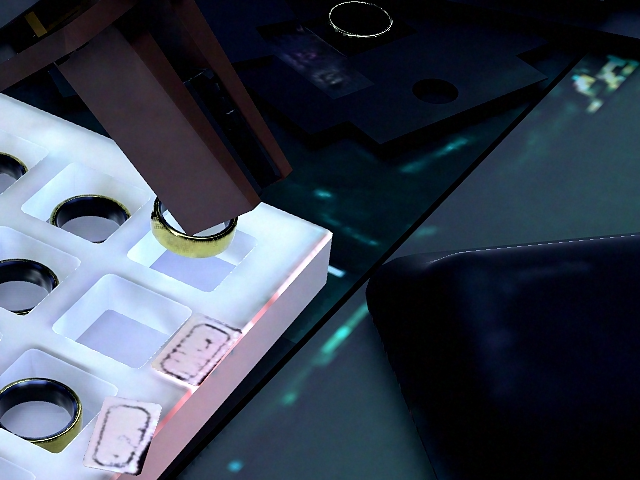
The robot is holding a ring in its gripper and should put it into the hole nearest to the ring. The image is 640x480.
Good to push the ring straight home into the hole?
No. Swing the ring's top 6 deg left and 4 deg to the far side, pivoting on its lower end. Then slide it straight in.

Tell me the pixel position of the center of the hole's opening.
[193, 248]

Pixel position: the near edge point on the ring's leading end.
[189, 259]

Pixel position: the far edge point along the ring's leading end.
[194, 200]

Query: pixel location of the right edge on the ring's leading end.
[234, 235]

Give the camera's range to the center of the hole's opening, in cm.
49.5 cm

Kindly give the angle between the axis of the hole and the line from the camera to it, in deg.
50

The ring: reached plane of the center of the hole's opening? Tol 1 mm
no

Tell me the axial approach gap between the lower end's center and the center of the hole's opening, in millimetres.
7.1

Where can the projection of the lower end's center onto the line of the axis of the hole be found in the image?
[194, 228]

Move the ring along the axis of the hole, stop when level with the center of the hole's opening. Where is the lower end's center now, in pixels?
[190, 249]
